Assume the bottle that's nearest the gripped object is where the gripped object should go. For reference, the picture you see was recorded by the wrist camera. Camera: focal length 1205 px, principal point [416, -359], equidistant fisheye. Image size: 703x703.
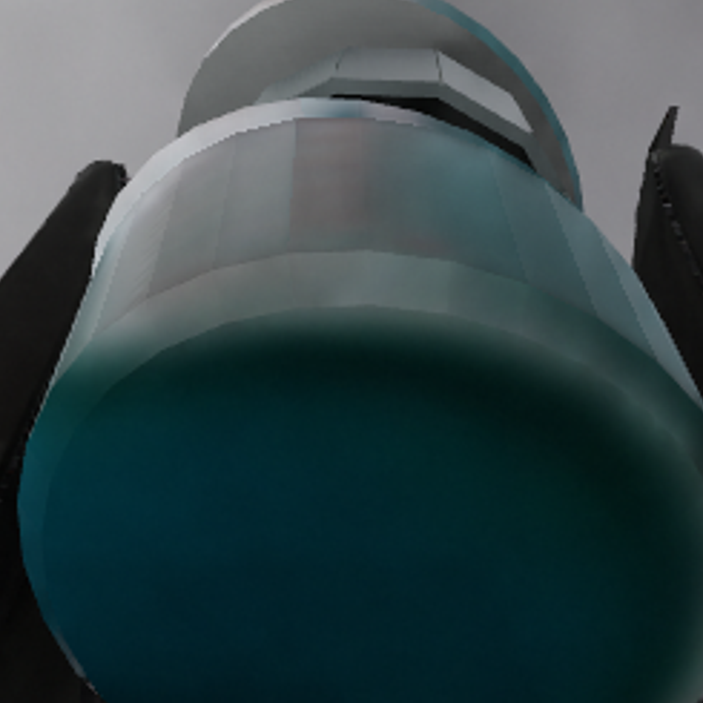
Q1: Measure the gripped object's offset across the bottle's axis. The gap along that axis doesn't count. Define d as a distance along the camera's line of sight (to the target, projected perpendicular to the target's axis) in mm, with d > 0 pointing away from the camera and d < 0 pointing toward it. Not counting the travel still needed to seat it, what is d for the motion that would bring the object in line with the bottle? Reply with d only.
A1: -4.7
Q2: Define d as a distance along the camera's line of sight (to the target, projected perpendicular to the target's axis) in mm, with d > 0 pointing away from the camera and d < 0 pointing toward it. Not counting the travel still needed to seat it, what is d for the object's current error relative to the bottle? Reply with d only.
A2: 4.7
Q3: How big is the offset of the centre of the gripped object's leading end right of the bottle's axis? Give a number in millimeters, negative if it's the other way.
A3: -0.1
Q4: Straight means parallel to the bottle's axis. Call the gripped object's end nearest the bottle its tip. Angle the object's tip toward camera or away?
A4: away
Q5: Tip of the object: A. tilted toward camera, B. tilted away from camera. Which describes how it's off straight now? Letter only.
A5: A
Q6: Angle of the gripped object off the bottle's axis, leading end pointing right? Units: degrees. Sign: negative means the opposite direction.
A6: 0
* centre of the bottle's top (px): [381, 272]
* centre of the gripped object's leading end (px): [371, 393]
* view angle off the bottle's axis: 17°
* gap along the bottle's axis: 12.8 mm
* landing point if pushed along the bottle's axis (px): [376, 329]
